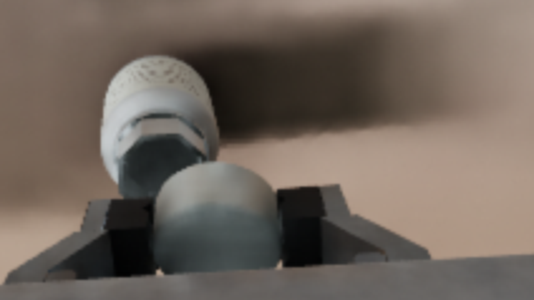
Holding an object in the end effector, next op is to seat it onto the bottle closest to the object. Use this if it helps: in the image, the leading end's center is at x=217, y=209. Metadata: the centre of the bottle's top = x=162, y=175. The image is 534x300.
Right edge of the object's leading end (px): x=279, y=206
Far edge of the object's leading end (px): x=223, y=252
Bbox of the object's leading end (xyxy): [155, 161, 279, 252]
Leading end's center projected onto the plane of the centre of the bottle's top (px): x=212, y=184
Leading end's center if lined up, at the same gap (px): x=164, y=199

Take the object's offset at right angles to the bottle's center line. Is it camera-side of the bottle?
No.

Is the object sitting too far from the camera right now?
Yes

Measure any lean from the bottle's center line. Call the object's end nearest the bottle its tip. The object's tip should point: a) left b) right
a

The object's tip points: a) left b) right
b

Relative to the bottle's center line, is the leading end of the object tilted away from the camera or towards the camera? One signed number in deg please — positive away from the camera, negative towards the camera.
-13.6

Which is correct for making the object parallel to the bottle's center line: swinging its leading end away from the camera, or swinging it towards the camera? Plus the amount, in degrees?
13.6° away
